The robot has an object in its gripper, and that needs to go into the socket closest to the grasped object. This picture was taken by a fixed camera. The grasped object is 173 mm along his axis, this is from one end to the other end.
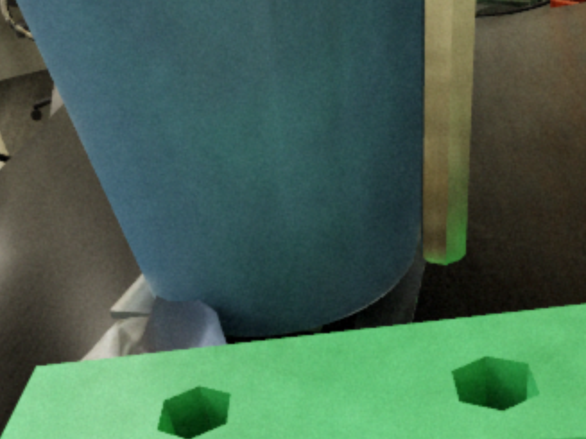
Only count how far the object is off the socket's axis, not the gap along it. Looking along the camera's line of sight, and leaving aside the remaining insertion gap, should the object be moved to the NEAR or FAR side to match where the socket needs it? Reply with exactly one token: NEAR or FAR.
NEAR

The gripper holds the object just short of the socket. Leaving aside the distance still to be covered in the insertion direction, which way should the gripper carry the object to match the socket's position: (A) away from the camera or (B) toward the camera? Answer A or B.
B

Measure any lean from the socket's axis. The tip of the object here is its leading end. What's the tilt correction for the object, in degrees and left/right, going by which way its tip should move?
4° right

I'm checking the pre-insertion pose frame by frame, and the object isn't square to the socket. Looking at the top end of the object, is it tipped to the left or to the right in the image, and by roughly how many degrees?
To the right, about 4°

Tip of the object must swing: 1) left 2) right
2

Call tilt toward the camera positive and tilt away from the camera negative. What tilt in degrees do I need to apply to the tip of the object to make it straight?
-3°

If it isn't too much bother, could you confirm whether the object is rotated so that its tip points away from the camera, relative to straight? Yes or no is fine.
No

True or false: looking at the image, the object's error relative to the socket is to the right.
False

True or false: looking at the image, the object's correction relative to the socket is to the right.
True
